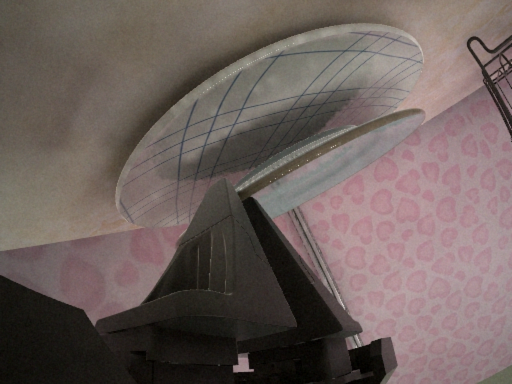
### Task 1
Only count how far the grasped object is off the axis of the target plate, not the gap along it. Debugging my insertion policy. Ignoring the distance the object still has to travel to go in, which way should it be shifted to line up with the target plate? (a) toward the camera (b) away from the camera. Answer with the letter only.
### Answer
a

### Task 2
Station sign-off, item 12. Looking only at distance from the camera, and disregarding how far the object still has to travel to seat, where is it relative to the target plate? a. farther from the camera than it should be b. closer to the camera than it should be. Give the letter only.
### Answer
a
